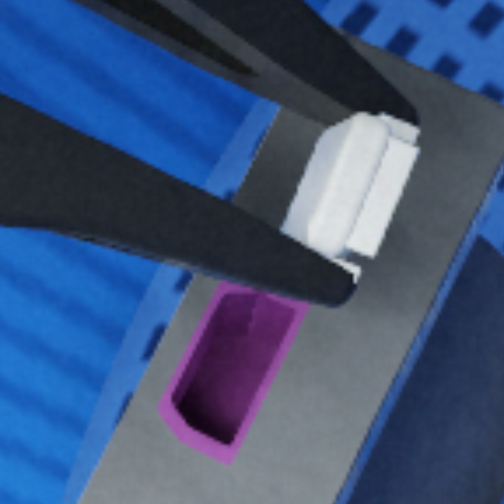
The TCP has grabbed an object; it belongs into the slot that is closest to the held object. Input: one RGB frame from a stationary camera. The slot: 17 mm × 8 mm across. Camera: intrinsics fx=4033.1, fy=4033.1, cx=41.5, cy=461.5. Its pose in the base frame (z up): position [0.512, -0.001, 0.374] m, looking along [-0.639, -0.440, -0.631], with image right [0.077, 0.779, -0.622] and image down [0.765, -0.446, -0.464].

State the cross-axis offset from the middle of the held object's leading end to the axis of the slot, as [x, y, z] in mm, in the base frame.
[4.1, -6.7, 3.1]

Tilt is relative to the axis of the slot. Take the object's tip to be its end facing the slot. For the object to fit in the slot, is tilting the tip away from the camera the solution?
No

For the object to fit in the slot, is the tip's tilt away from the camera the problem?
Yes

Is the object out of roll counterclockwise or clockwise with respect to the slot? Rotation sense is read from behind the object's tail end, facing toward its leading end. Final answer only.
Counterclockwise

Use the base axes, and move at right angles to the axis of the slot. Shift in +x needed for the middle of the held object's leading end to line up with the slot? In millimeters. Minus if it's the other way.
4.1

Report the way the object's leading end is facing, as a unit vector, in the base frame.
[-0.65, -0.49, -0.58]

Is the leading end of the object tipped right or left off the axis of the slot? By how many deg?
Left, 7 degrees

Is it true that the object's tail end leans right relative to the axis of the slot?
Yes

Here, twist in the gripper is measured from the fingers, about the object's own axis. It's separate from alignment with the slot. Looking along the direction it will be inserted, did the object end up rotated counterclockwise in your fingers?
Yes

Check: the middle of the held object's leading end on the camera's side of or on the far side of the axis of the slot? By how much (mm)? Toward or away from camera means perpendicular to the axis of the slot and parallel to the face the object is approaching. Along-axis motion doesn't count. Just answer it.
Far side, 6.6 mm

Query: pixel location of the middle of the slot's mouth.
[230, 362]

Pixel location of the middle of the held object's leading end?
[328, 203]

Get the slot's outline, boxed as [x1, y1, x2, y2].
[172, 292, 293, 446]

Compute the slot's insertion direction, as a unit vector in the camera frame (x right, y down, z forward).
[-0.03, 0.29, 0.96]

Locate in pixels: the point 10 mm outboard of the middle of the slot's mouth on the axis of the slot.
[238, 332]

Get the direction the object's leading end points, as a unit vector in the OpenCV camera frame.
[-0.07, -0.01, 1.00]

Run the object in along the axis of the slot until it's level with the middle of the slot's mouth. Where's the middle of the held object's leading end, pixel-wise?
[294, 318]
